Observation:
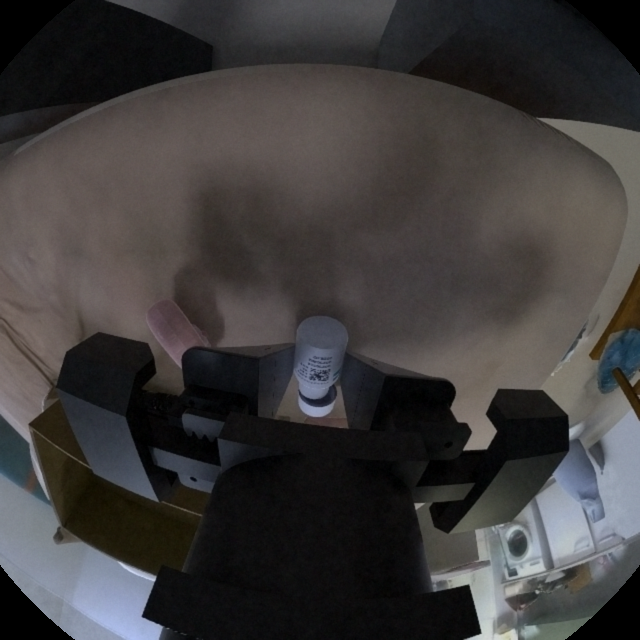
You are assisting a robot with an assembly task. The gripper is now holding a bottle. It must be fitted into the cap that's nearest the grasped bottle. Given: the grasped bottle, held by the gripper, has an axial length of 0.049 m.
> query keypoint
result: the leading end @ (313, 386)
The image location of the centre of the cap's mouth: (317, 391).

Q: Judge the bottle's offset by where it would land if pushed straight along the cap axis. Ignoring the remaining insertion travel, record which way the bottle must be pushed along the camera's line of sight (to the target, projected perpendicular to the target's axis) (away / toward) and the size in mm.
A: Toward, 2.2 mm

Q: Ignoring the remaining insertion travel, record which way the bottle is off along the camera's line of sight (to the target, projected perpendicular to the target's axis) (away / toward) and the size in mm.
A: Away, 2.2 mm

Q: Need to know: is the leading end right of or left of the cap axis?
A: Left

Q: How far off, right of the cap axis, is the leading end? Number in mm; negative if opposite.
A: -3.0
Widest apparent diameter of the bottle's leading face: 30 px
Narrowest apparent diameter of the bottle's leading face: 24 px
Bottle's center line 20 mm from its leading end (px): (317, 366)
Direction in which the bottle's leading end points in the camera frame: [-0.12, 0.77, 0.63]
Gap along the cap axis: 1.0 mm
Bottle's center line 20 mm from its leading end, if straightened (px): (316, 365)
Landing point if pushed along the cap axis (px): (313, 387)
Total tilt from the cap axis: 2°
